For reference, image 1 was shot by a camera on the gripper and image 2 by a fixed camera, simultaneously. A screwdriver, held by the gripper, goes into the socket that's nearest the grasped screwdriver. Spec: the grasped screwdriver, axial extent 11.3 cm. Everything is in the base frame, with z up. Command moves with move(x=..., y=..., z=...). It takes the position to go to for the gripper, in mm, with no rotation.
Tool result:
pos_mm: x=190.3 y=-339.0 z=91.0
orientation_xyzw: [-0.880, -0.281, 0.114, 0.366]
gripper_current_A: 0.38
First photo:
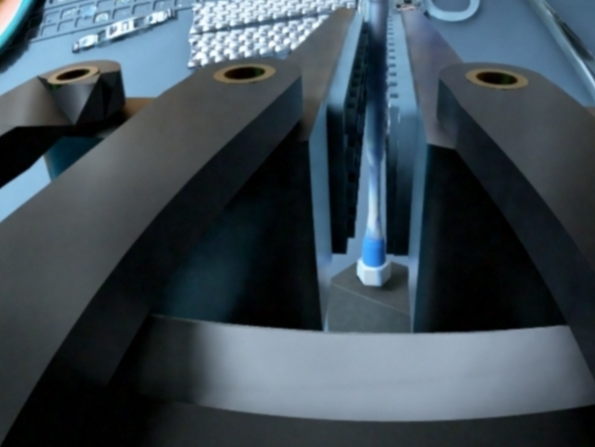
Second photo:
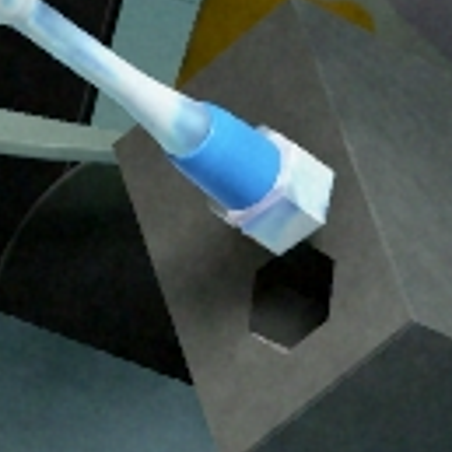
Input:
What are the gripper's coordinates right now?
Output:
x=190.3 y=-339.0 z=91.0
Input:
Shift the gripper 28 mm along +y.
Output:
move(x=190.3, y=-311.0, z=91.0)
